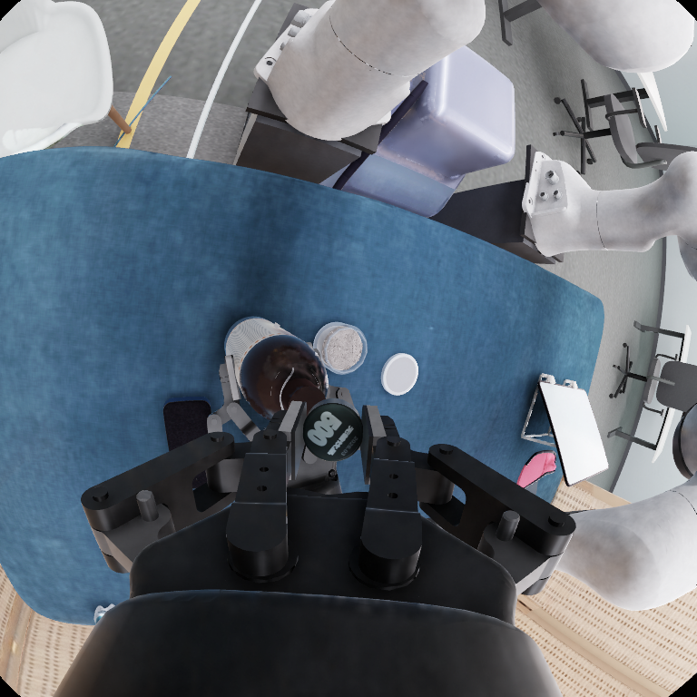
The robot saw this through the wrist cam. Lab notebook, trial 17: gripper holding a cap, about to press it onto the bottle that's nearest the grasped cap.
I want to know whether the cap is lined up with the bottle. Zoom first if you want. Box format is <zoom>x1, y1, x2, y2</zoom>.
<zoom>250, 360, 370, 480</zoom>
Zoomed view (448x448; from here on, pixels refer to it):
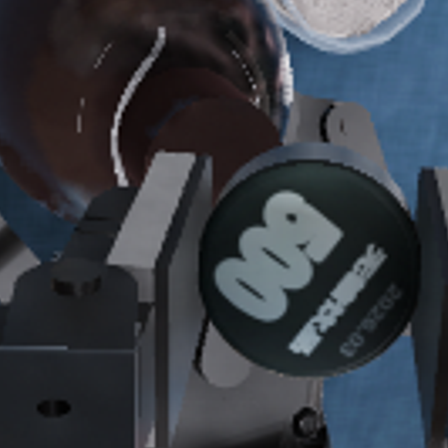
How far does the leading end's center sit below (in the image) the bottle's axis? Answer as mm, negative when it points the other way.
-2.8
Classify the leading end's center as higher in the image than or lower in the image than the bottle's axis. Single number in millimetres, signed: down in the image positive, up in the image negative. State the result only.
-2.8
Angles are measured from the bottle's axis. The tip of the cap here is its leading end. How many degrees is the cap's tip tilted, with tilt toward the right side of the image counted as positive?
24°
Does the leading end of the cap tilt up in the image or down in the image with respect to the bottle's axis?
Down
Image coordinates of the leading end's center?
x=311, y=244
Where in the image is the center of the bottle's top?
x=215, y=167
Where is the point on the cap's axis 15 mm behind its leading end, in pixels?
x=309, y=272
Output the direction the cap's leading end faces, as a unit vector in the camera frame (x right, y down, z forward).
[-0.03, 0.00, 1.00]
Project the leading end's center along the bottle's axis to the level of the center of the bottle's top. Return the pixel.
x=217, y=151
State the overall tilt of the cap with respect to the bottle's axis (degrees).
28 degrees
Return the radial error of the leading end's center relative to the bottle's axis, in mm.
2.8 mm
